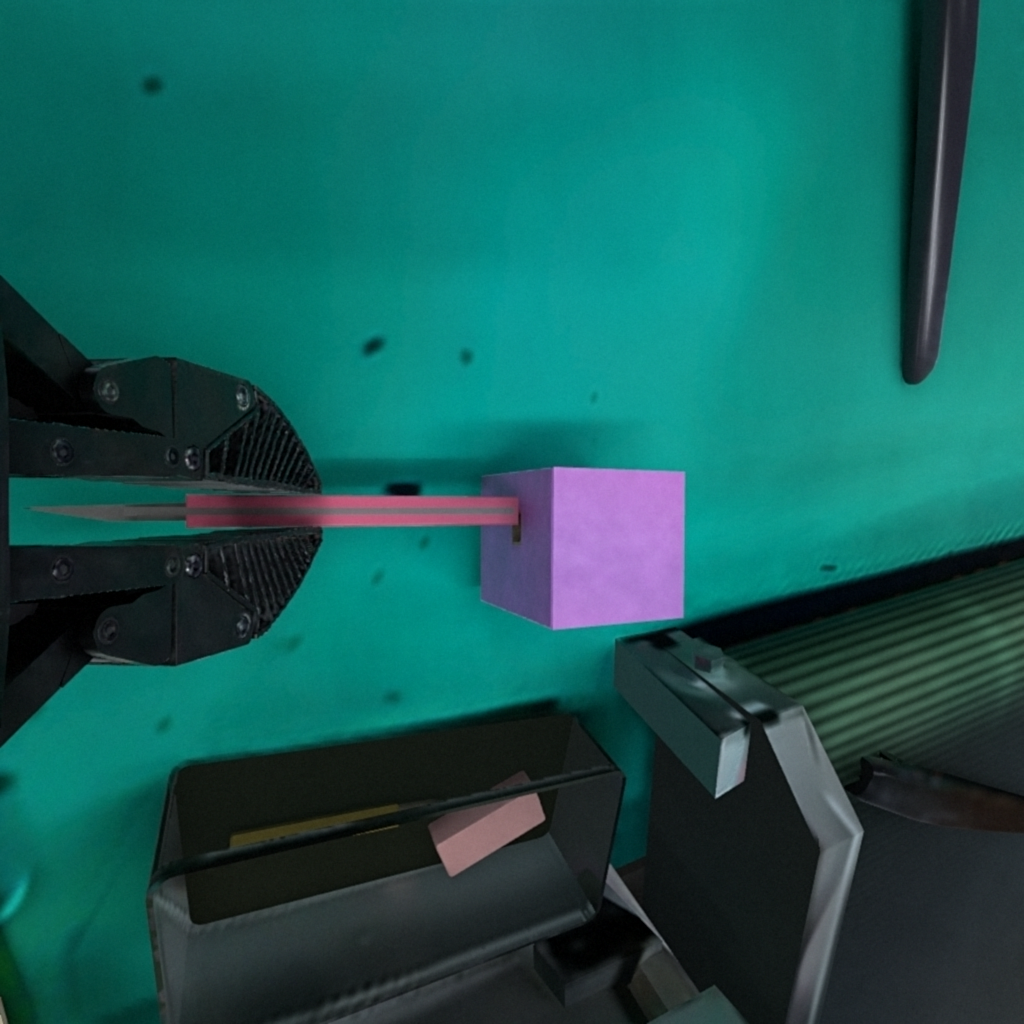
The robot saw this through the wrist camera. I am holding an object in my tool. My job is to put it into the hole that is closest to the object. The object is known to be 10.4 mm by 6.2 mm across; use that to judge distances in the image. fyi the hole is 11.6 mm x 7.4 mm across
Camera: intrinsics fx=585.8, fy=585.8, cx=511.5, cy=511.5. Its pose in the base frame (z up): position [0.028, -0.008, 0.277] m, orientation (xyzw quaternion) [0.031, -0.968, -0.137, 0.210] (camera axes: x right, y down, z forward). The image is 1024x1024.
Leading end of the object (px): (516, 510)
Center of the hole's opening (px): (516, 527)
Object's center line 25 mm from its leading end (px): (452, 510)
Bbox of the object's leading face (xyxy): [513, 496, 519, 524]
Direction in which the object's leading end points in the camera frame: [0.93, 0.00, 0.36]
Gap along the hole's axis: 0.1 cm
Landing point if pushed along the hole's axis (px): (519, 510)
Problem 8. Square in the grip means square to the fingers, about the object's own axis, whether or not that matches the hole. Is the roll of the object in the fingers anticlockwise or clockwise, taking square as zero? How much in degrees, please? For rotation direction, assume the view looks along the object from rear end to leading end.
1 degree clockwise
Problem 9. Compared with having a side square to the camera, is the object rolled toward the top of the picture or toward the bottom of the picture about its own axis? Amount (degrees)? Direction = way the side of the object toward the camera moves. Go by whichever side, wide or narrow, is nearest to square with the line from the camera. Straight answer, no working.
1 degree down
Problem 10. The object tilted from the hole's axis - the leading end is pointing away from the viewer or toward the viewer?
Toward
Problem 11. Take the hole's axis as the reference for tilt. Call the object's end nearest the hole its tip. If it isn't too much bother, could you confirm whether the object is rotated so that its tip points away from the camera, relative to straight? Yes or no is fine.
No
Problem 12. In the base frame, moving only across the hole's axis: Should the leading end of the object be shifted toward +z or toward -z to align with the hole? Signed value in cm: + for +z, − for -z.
0.0
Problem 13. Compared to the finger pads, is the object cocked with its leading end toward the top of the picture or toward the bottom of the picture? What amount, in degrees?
0 degrees
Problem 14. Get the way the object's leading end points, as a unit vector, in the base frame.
[-1.00, -0.02, 0.05]
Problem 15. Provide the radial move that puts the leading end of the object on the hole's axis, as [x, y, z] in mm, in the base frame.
[0.0, 6.8, -0.4]
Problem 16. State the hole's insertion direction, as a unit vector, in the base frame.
[-1.00, 0.00, 0.00]
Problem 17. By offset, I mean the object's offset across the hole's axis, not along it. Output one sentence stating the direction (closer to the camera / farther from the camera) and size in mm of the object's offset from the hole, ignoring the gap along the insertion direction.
The object is 2 mm closer to the camera.
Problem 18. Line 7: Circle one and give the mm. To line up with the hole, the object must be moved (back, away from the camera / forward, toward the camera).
Back, away from the camera, 2 mm
